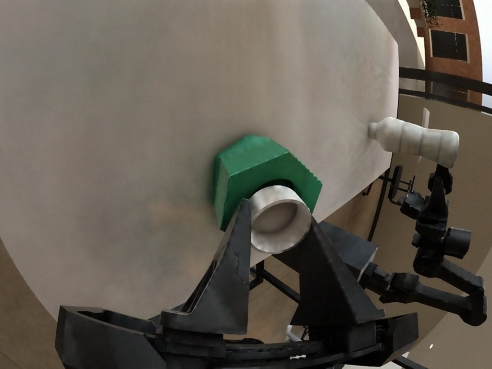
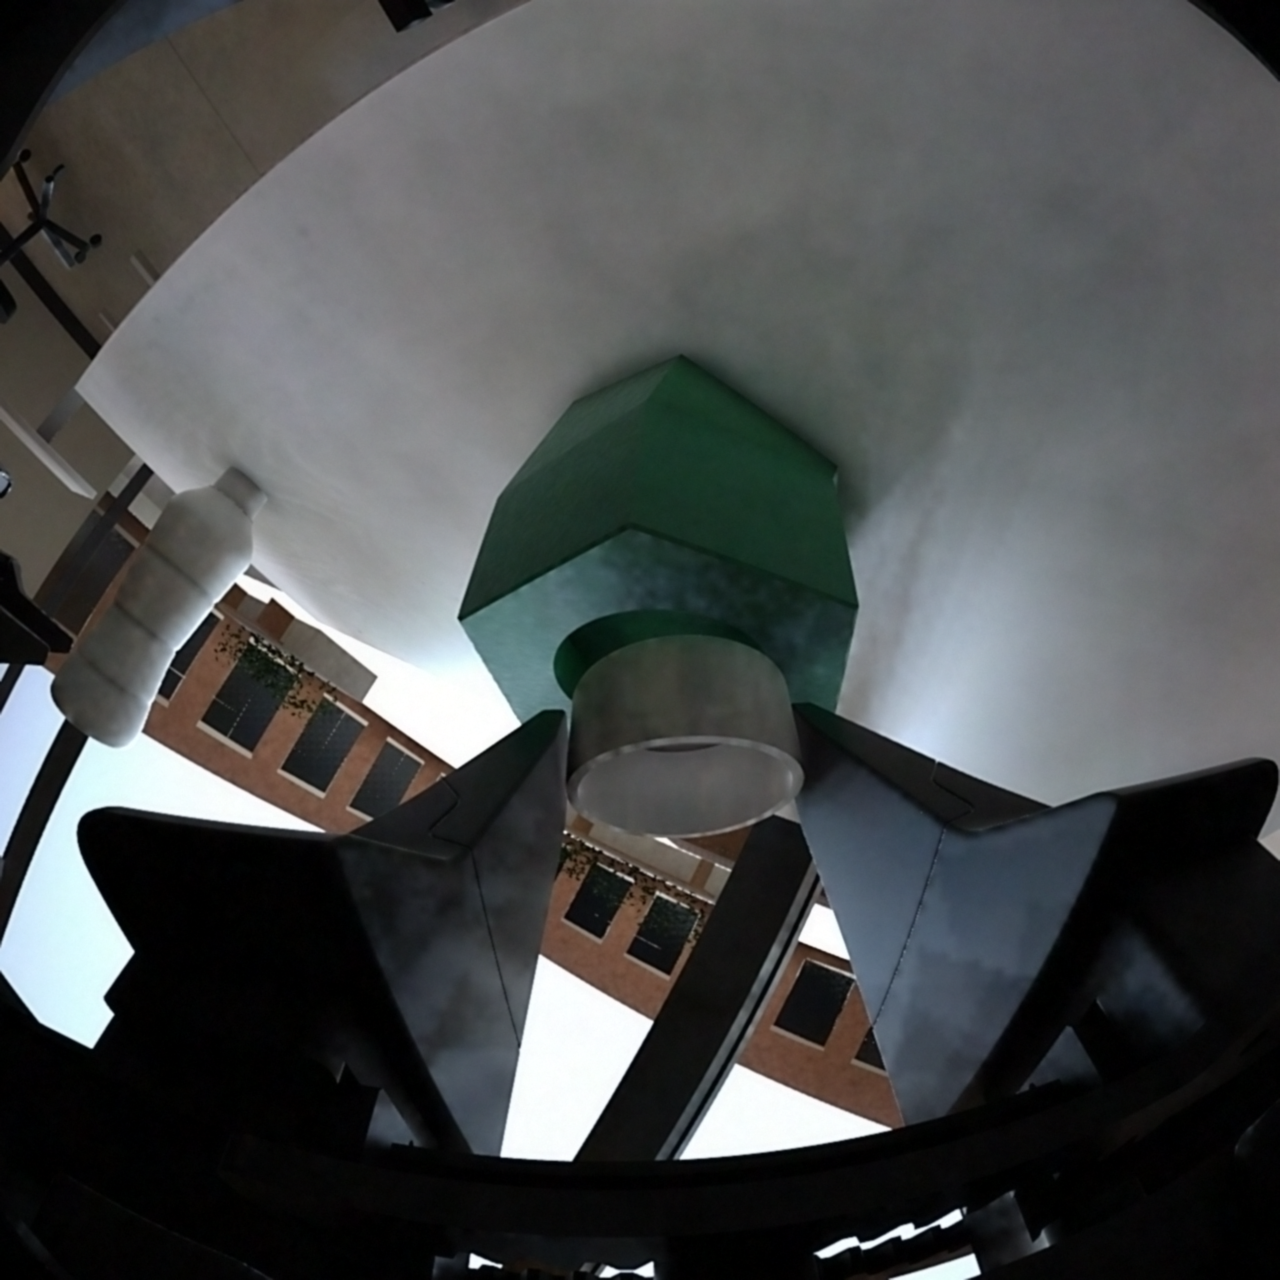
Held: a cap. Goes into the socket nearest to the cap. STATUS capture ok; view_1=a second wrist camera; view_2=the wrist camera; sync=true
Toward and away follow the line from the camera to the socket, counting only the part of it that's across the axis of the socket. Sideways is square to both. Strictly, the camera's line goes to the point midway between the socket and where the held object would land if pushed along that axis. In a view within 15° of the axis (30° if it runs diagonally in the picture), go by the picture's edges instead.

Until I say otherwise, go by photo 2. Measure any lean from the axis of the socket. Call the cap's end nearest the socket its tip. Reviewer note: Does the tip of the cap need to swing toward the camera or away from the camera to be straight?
The tip needs to swing 2° toward the camera.
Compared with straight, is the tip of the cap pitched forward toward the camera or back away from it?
The tip is pitched back away from the camera.
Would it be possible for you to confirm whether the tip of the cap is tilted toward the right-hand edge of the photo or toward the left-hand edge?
It is tilted toward the left-hand edge.
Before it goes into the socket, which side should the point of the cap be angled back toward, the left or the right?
It should be angled back toward the right.
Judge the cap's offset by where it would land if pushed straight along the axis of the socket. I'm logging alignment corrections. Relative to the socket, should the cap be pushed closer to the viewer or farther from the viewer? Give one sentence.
It should be pushed farther from the viewer.
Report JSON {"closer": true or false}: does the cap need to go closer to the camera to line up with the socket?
{"closer": false}
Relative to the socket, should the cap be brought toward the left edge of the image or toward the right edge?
It should be brought toward the left edge.
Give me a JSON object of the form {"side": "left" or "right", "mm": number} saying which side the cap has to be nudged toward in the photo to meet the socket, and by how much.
{"side": "left", "mm": 3.4}
